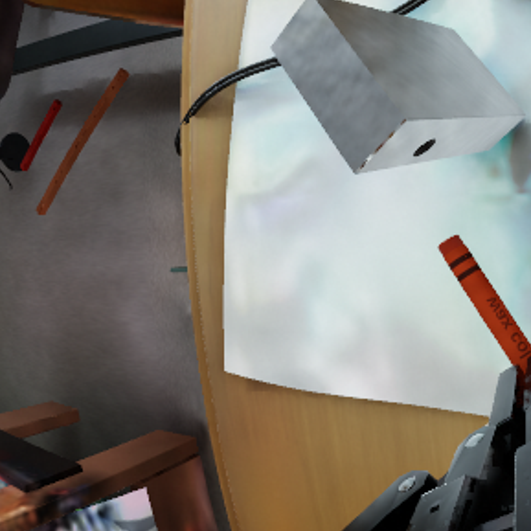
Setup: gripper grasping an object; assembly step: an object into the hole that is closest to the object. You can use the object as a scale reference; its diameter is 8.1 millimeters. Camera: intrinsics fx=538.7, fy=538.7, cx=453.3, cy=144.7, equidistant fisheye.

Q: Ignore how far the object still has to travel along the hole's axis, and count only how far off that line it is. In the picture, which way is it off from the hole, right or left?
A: left
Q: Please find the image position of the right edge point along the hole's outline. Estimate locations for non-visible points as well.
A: [436, 139]
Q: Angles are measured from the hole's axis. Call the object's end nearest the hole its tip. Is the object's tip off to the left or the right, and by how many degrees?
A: The right, 4°
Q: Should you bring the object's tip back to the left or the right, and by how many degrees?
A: The left, 4°
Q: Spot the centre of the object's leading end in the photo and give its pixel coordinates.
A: [447, 240]
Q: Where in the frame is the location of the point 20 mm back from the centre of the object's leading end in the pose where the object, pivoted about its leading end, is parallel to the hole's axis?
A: [486, 292]
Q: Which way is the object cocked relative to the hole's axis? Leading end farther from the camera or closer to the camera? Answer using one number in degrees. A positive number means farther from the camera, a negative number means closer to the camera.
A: 3
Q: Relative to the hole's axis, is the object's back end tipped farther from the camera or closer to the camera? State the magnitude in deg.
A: 3° closer
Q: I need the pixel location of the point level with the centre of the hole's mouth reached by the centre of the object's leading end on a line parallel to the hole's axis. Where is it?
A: [390, 162]
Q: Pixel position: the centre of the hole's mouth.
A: [424, 147]
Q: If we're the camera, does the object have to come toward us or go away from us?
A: away from us
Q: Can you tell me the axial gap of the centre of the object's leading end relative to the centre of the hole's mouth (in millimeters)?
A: 31
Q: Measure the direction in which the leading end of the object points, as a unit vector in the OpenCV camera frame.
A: [-0.53, -0.79, 0.31]
